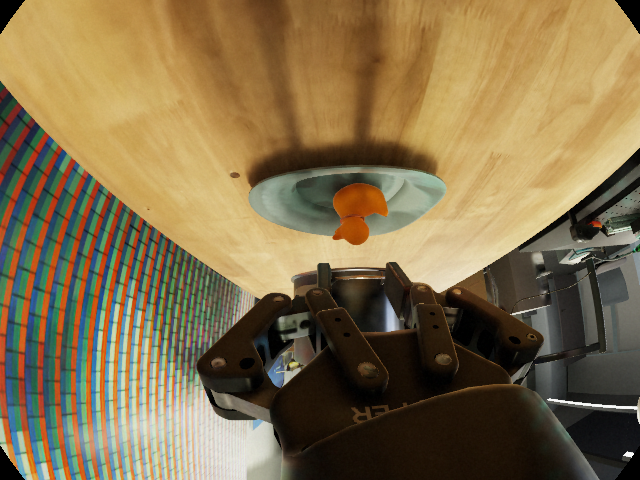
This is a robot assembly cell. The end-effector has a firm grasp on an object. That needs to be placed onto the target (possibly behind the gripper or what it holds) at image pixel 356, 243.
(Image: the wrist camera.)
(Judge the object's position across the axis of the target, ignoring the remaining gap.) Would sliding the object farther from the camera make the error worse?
Yes
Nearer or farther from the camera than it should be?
farther
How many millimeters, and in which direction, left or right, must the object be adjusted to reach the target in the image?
9.8 mm, right
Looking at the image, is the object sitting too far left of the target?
Yes
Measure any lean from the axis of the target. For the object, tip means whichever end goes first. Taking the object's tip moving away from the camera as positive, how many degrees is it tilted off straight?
-4°
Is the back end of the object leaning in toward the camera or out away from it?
away
